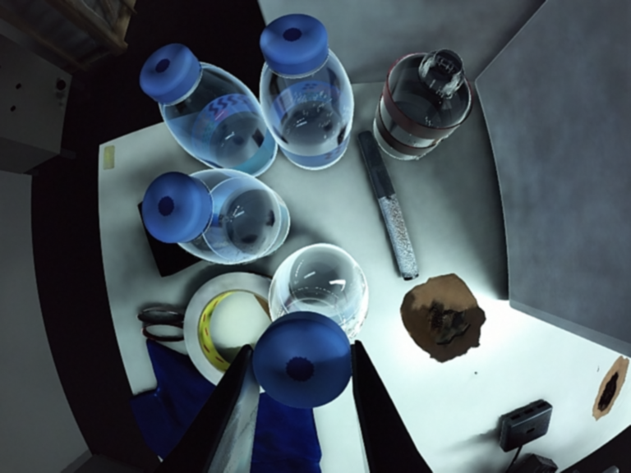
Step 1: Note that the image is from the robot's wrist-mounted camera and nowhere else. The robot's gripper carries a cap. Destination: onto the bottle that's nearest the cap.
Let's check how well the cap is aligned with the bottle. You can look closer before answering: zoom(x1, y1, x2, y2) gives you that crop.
zoom(200, 220, 380, 400)
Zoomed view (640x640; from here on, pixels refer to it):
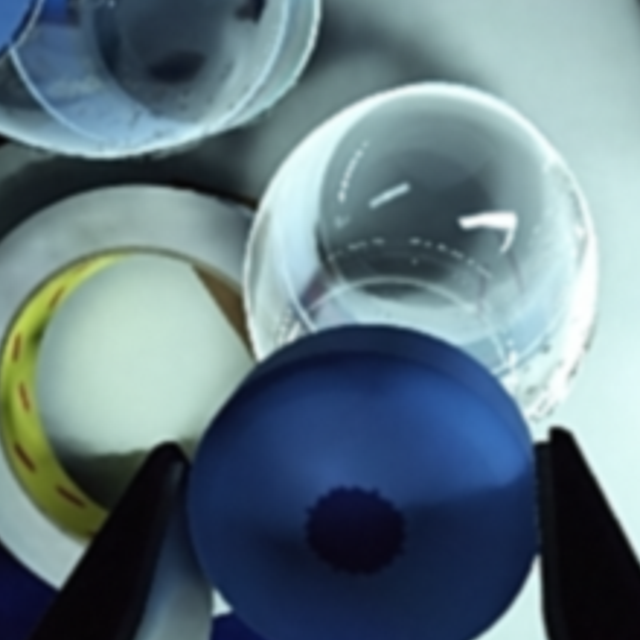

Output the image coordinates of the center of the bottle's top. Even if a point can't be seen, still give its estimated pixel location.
(397, 367)

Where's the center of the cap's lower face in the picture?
(374, 476)

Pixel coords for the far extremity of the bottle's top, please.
(369, 482)

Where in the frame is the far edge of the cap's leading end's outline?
(340, 607)

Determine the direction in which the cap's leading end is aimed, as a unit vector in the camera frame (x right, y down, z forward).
[0.08, 0.00, 1.00]

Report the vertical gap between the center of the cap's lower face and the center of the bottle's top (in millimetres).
30.2 mm

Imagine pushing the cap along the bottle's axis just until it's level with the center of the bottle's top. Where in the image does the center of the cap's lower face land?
(397, 381)

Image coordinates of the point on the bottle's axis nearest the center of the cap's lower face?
(374, 459)

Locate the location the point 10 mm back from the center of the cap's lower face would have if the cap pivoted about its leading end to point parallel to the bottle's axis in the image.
(363, 519)

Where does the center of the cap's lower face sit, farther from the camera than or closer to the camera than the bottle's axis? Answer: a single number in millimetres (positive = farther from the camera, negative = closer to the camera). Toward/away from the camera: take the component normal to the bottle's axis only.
+1.8

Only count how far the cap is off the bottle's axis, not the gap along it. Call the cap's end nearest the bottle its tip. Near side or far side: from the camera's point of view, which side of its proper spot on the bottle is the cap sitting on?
Far side
